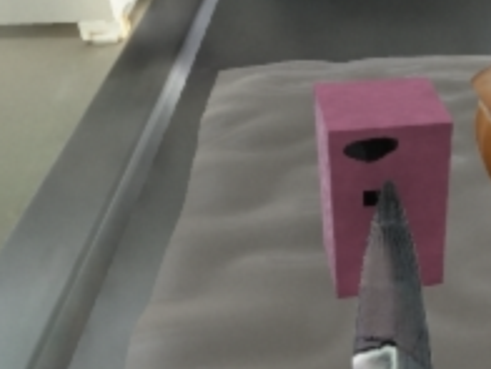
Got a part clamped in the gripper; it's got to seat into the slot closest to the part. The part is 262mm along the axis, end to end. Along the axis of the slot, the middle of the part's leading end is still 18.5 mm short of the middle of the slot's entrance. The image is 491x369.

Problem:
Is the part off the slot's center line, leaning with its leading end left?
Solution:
No
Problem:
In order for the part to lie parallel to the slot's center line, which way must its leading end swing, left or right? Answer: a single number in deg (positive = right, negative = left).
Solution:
-12
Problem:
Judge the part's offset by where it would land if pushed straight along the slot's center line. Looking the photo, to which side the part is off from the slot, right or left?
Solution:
Right
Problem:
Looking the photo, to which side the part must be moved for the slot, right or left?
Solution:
Left
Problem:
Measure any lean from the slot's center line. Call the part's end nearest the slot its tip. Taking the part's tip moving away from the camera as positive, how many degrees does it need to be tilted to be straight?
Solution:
3°
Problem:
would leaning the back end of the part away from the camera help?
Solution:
no
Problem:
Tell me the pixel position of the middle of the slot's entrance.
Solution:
(371, 150)
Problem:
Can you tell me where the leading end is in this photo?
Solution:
(389, 182)
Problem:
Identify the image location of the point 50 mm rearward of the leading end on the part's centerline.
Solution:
(391, 316)
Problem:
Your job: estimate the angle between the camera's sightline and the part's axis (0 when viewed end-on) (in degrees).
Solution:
36°
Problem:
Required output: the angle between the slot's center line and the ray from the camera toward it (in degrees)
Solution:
28°
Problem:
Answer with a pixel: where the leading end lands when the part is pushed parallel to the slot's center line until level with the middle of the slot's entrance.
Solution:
(376, 150)
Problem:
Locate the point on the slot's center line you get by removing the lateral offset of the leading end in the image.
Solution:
(383, 182)
